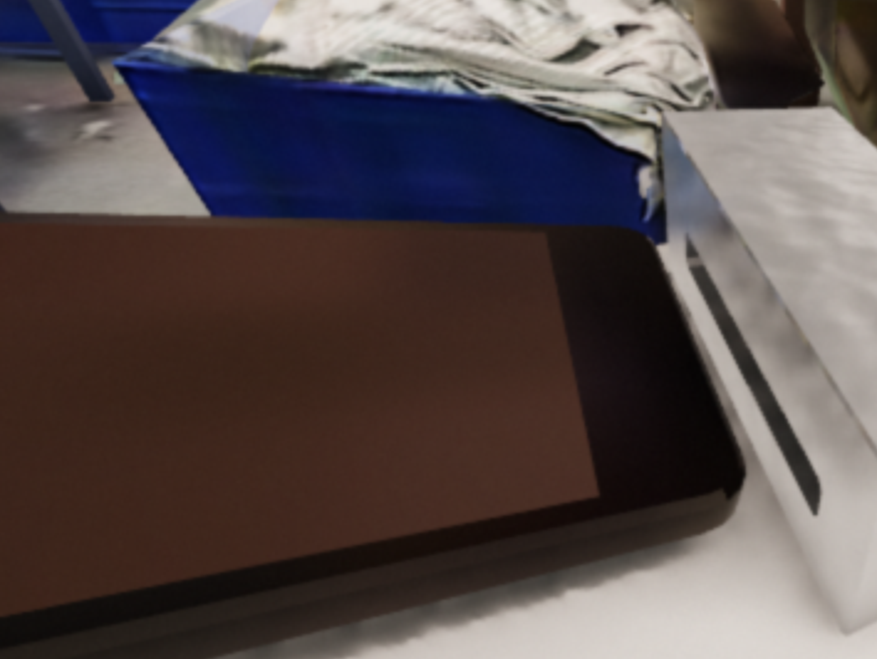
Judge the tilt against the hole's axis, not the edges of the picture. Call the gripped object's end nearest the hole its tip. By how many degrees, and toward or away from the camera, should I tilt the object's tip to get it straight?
5 degrees, toward the camera.
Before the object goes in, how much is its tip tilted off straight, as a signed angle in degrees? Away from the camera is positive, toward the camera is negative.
+5°
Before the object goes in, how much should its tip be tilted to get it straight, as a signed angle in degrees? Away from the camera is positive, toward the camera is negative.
-5°
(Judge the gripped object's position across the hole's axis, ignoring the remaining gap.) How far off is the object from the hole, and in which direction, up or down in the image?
2.9 mm up
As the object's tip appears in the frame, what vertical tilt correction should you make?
Tip tilted up
